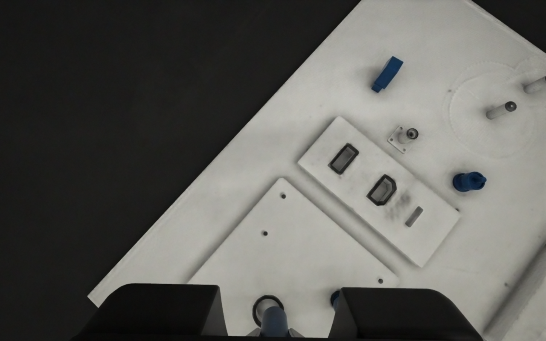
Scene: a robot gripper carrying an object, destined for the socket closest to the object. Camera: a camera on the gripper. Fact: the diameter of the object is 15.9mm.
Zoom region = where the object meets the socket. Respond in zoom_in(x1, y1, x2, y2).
zoom_in(220, 241, 320, 341)
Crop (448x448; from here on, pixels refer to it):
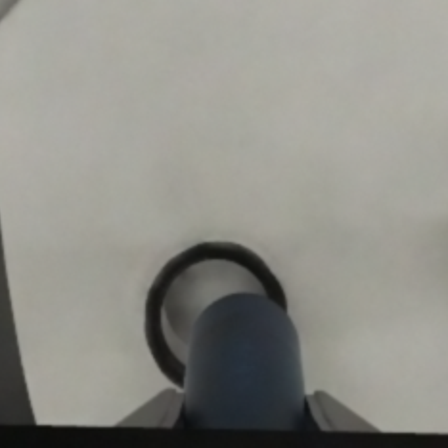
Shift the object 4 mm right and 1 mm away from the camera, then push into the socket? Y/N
No. That move goes the wrong way. Move the object 4 mm left and 1 mm away from the camera. Then push it straight in.
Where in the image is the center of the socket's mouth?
(216, 317)
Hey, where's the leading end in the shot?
(244, 350)
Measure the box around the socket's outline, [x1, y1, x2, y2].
[160, 260, 271, 377]
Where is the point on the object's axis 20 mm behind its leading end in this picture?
(244, 420)
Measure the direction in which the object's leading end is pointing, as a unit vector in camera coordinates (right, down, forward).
[0.00, 0.13, 0.99]
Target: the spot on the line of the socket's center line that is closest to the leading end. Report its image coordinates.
(214, 356)
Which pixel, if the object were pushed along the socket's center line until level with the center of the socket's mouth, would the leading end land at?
(243, 312)
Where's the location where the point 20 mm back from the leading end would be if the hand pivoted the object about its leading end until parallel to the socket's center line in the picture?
(245, 417)
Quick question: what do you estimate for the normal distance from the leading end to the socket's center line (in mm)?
4 mm
